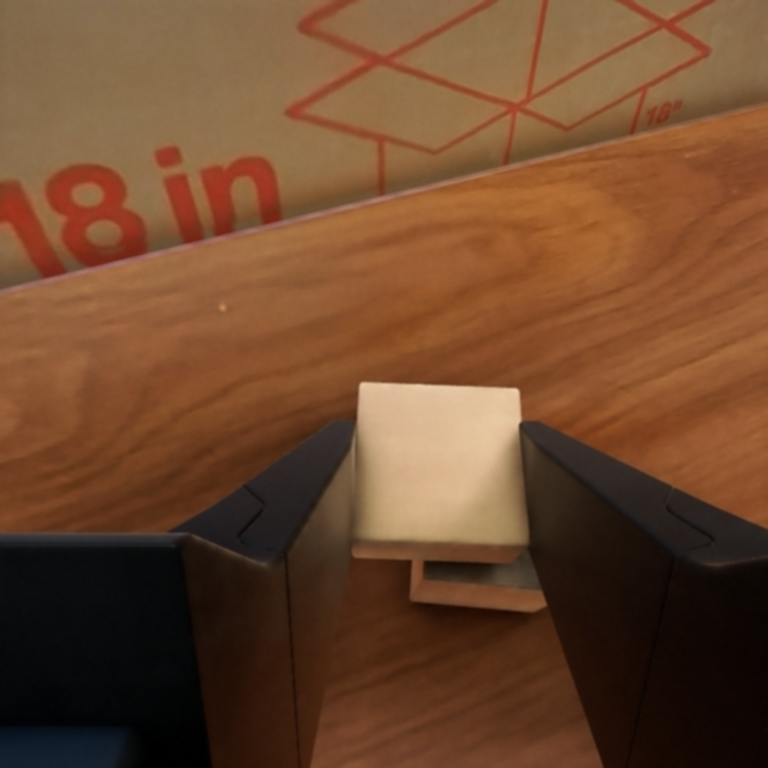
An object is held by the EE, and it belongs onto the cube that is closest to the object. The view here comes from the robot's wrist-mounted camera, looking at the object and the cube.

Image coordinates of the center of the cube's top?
(501, 508)
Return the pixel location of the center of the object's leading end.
(432, 486)
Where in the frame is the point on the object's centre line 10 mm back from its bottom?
(436, 469)
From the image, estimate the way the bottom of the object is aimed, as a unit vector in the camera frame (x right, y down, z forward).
[-0.01, 0.45, 0.89]
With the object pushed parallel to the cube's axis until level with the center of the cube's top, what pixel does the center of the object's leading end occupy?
(431, 488)
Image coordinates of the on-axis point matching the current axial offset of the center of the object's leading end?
(502, 506)
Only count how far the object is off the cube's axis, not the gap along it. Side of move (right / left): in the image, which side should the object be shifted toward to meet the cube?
Right
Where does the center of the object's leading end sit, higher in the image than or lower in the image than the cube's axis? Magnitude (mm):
higher, 3.8 mm
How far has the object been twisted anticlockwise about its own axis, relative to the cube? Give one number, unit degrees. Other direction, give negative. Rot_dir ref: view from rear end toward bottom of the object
3
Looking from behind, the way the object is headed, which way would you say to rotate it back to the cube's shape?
Clockwise.
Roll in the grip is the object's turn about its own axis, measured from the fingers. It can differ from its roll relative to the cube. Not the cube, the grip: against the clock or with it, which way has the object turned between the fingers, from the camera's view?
with
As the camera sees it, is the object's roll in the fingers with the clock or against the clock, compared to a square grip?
with the clock
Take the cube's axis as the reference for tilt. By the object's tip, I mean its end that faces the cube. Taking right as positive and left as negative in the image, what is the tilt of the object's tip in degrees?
3°
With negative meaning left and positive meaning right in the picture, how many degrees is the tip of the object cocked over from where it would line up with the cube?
3°
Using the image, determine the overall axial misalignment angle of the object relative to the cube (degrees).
3°
